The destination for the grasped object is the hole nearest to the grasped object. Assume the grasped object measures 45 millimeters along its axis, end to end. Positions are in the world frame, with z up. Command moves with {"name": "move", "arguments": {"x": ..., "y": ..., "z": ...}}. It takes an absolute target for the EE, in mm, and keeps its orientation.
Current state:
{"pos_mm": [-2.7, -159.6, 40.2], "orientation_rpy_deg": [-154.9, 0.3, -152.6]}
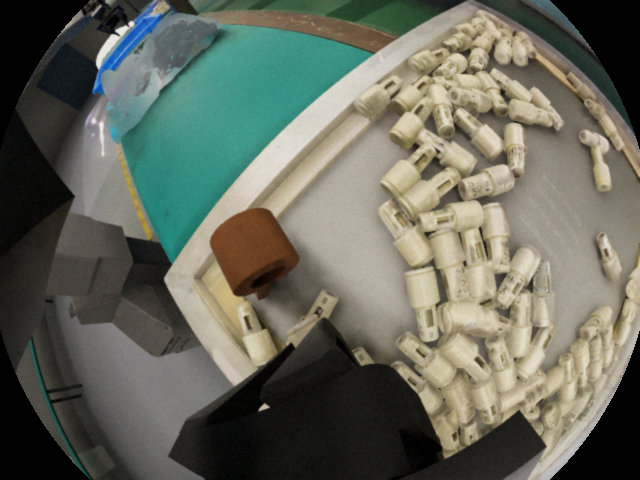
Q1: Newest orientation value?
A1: [-154.9, 0.3, -152.6]

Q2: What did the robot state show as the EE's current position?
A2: [-2.7, -159.6, 40.2]
